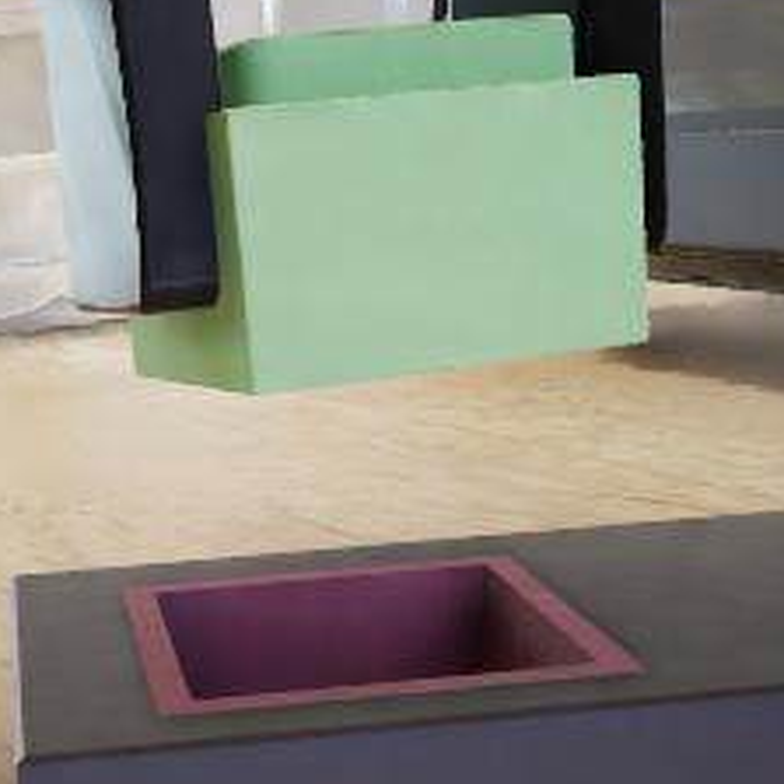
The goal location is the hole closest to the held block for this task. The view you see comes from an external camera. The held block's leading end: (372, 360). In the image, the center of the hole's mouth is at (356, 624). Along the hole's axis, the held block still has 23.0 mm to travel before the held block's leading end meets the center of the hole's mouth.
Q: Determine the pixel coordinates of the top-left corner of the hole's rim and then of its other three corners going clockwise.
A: (153, 592), (486, 564), (600, 663), (191, 701)
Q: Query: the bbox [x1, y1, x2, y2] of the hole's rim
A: [153, 564, 600, 701]
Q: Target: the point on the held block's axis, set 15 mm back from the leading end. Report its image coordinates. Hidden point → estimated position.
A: (358, 168)
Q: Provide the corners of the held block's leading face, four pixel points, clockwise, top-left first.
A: (133, 376), (462, 333), (651, 343), (254, 397)
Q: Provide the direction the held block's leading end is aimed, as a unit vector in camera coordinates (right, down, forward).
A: [0.10, 0.96, 0.26]
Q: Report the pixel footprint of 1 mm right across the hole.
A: 11.6
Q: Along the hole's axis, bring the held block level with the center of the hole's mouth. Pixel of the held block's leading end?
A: (379, 632)
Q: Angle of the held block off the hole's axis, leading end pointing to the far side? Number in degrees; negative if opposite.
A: -3
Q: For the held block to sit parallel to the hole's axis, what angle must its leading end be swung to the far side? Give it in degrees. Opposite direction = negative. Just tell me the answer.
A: 3
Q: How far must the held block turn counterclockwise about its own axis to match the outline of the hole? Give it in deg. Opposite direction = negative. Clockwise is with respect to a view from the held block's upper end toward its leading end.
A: -11
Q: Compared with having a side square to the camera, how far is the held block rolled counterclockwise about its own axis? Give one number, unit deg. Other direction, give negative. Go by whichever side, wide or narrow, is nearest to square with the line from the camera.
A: 23
